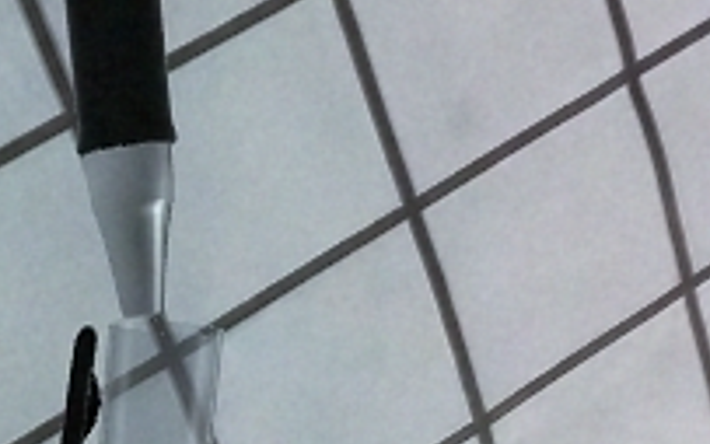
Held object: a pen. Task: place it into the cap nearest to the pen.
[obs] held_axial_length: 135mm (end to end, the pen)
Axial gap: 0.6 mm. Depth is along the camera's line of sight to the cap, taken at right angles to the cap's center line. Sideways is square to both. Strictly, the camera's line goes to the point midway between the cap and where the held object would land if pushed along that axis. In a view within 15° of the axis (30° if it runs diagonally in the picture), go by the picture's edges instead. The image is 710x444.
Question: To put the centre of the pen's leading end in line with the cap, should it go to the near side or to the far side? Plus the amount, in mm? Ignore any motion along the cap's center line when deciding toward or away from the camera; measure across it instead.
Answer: Hard to tell from this view: somewhere between 8.0 mm to the near side and 4.0 mm to the far side. A closer look or another angle would help.
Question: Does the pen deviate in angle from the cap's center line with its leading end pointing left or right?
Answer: right
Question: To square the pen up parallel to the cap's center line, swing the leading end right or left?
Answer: left
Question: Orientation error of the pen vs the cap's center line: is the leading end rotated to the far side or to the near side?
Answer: near side
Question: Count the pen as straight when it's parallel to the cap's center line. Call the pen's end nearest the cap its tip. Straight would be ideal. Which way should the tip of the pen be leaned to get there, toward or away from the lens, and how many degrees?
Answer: Away from the lens, 5.3°
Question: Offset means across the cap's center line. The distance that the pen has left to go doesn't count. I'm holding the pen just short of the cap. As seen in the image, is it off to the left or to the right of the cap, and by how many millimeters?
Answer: To the left, 1.9 mm
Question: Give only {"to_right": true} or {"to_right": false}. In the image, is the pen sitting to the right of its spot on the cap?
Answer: {"to_right": false}
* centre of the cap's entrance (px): (165, 326)
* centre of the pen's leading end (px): (143, 317)
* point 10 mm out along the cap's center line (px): (175, 214)
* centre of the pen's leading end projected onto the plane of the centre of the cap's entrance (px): (142, 324)
